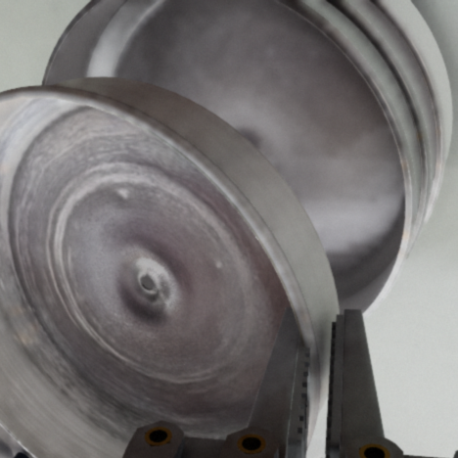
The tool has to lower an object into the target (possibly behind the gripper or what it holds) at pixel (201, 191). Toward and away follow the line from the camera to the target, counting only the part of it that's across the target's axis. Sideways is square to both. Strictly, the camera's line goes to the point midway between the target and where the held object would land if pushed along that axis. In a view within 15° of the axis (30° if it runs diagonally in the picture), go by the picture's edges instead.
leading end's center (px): (150, 280)
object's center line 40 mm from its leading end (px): (84, 334)
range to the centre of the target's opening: 27.3 cm
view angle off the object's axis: 43 degrees
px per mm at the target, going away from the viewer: 2.1
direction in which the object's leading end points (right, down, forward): [0.54, -0.46, 0.70]
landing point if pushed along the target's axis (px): (196, 232)
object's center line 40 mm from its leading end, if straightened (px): (88, 345)
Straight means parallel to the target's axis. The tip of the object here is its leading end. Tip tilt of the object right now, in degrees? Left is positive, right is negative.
-5°
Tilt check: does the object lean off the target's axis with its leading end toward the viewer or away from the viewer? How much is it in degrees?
away, 4 degrees
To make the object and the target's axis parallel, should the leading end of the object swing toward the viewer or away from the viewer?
toward
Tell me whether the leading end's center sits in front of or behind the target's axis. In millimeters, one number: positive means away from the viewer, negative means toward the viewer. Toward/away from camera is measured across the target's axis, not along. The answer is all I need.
16
